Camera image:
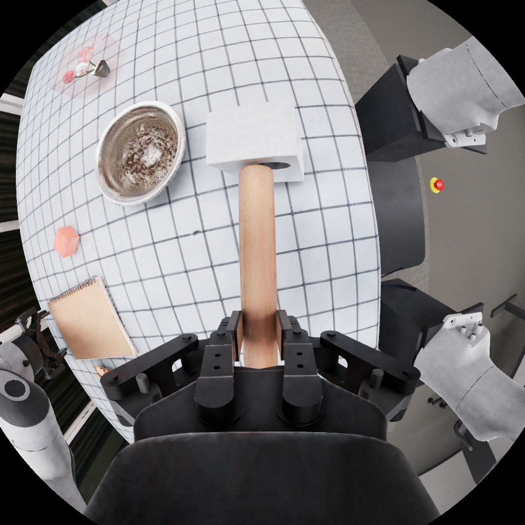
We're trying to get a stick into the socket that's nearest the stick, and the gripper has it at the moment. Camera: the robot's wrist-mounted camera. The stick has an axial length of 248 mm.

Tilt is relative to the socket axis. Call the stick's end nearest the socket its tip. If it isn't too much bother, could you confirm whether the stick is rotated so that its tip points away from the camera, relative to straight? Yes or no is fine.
Yes
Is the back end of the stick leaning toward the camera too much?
Yes
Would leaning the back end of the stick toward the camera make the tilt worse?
Yes
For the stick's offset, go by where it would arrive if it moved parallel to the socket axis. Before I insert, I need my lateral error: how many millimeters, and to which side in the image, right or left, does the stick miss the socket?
13 mm, left
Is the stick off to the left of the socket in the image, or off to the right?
It's off to the left.
